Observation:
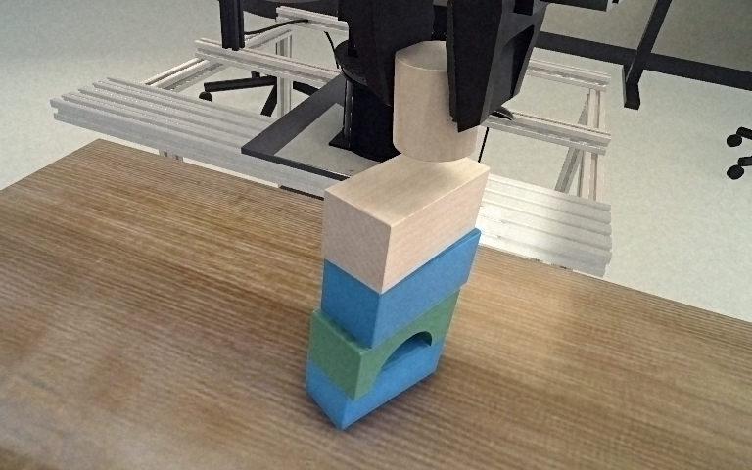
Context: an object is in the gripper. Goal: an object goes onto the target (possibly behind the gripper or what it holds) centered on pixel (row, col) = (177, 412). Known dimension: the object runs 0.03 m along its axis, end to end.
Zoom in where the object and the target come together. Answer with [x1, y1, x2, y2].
[300, 0, 600, 300]
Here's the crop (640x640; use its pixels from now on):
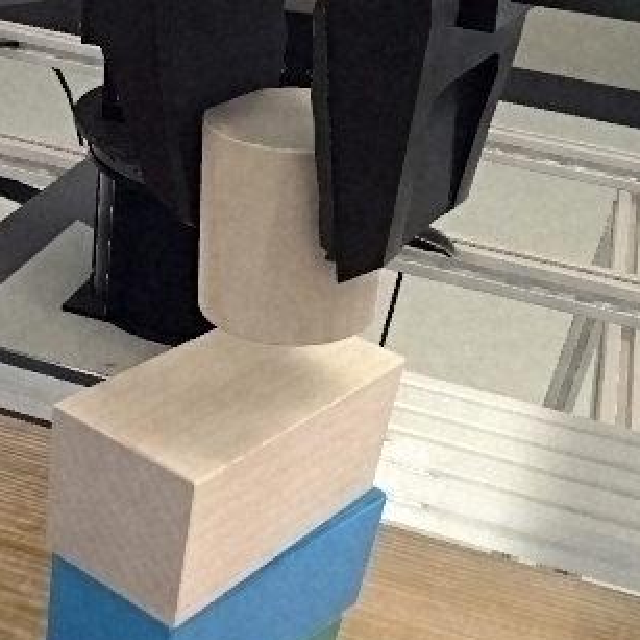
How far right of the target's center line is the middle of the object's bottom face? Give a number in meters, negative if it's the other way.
0.005
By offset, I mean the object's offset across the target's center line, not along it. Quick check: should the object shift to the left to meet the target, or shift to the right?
It should shift to the left.
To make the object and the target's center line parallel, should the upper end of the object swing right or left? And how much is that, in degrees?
5° right
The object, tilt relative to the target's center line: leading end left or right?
right
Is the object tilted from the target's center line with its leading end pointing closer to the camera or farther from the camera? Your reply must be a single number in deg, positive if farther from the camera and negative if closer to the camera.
1
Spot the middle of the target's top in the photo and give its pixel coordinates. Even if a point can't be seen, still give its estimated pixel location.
[241, 378]
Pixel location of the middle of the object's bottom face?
[286, 304]
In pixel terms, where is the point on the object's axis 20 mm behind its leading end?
[296, 183]
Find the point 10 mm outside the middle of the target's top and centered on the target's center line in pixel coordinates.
[249, 325]
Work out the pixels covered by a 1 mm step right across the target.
5.9
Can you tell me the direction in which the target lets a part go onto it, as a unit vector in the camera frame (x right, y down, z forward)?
[-0.10, 0.80, 0.59]
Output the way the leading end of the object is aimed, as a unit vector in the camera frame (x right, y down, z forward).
[-0.01, 0.81, 0.59]
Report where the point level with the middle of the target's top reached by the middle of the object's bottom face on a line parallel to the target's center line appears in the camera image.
[272, 384]
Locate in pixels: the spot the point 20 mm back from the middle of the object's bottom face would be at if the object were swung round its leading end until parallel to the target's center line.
[308, 184]
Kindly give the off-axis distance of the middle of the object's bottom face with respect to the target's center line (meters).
0.005
